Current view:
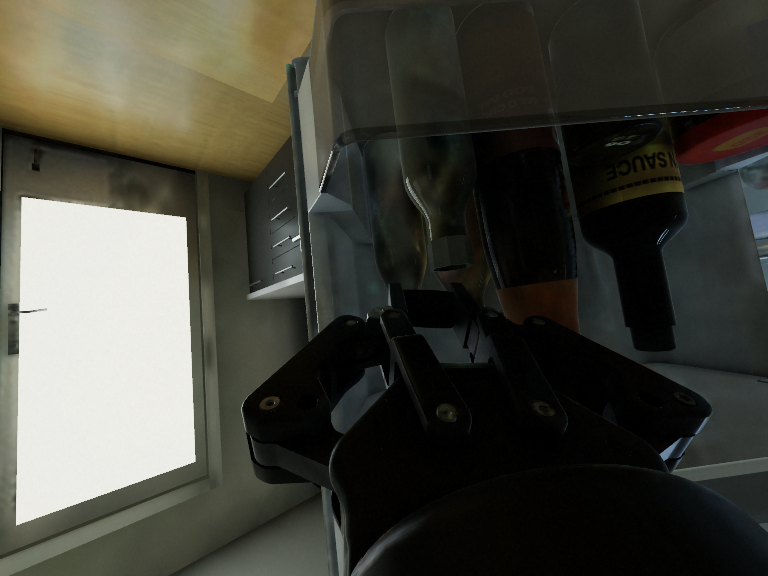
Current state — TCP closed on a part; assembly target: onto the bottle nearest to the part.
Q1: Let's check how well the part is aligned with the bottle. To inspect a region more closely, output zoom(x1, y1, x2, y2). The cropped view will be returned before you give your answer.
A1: zoom(370, 200, 530, 360)
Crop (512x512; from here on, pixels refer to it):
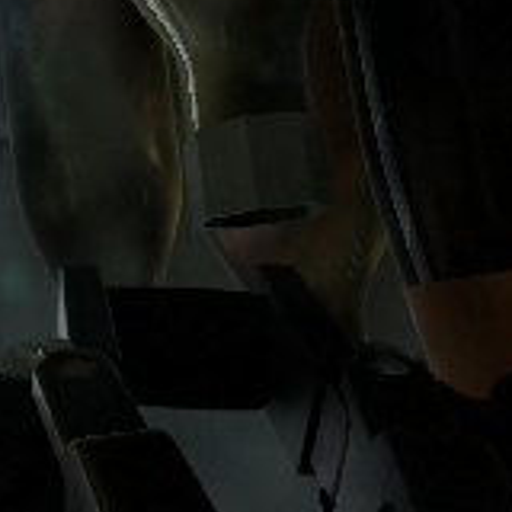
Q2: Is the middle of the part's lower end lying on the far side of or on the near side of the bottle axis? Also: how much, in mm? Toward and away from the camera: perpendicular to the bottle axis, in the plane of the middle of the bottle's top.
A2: Can't tell exactly from this view: probably between 18 mm to the near side and 1 mm to the far side. I'd look again from closer, or from another side.
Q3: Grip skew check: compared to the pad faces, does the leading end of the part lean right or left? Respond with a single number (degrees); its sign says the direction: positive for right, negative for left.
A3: 2.1
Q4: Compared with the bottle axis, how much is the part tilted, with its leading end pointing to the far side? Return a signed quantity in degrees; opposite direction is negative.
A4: -0.5
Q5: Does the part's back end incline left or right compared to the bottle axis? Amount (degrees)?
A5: left, 10.0°
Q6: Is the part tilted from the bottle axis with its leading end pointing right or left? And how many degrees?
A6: right, 10.0°
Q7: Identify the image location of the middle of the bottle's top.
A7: [261, 218]
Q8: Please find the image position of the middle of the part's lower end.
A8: [185, 291]
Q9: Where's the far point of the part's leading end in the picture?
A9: [189, 294]
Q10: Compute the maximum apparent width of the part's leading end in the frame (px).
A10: 175 px
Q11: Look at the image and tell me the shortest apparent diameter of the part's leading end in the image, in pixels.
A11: 7 px
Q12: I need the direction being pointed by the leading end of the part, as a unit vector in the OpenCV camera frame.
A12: [0.05, -1.00, 0.04]
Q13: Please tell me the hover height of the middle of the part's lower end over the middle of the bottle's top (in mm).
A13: 12 mm
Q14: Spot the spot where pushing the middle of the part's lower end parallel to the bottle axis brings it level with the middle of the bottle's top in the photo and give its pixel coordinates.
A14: [176, 224]
